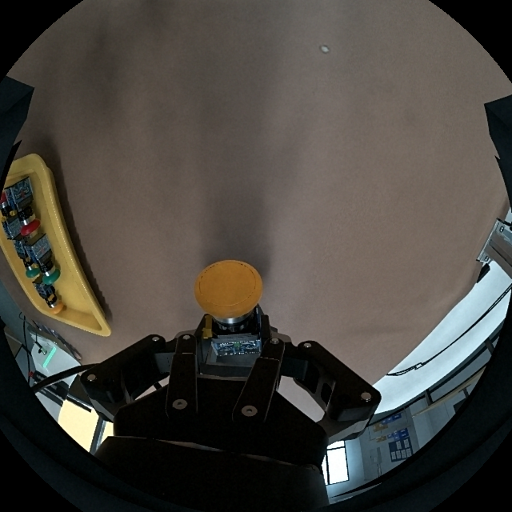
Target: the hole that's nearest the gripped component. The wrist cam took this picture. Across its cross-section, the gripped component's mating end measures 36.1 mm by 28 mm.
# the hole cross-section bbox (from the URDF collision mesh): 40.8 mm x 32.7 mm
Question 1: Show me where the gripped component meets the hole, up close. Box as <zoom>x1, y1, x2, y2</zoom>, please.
<zoom>120, 210, 320, 410</zoom>
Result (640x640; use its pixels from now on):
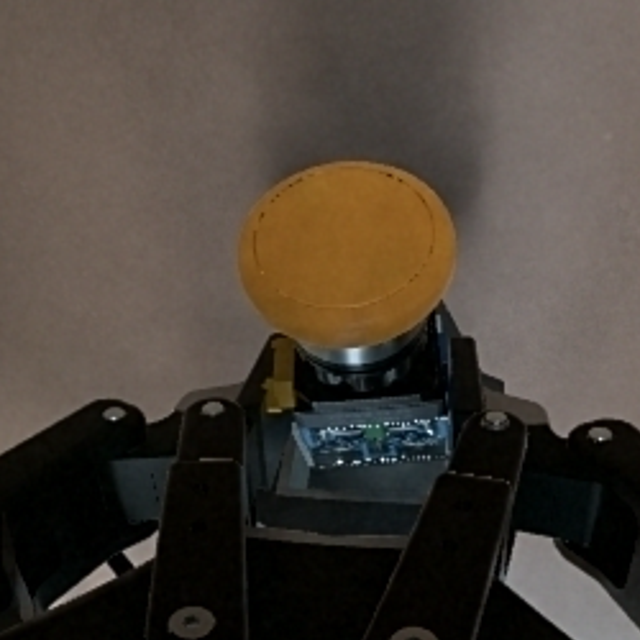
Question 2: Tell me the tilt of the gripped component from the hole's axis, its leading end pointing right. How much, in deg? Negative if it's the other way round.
+1
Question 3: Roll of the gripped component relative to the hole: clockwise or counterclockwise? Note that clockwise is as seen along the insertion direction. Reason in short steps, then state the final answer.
Across its leading end, its midline runs from (309, 421) to (446, 410)
Matched to the hole, that would run from (310, 413) to (447, 419)
So it's rolled about 8° counterclockwise
So: counterclockwise
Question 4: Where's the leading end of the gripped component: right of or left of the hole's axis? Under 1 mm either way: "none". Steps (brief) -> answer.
Leading end at (378, 417), hole at (370, 440)
Gap along the axis ≈ 10.8 mm
Pushed straight in, it lands at (381, 437)
Its miss has a component of 11.0 px right
Scale that way ≈ 3.65 px/mm
Offset = 11.0 / 3.65 = 3.0 mm
So: right
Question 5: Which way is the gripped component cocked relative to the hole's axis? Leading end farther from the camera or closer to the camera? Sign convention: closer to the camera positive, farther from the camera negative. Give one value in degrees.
-8
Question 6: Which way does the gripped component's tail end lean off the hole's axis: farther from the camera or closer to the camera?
closer
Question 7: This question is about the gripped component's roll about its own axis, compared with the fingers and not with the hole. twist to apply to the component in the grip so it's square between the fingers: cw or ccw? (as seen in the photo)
cw
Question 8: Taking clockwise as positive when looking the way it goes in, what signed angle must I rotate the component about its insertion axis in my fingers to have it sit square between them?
7°
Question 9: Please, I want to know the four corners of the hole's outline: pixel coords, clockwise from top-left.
(306, 389), (446, 394), (444, 495), (288, 487)
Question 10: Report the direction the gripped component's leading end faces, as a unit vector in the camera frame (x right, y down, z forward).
[0.01, 0.72, 0.69]
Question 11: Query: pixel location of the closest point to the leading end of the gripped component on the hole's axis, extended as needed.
(366, 420)
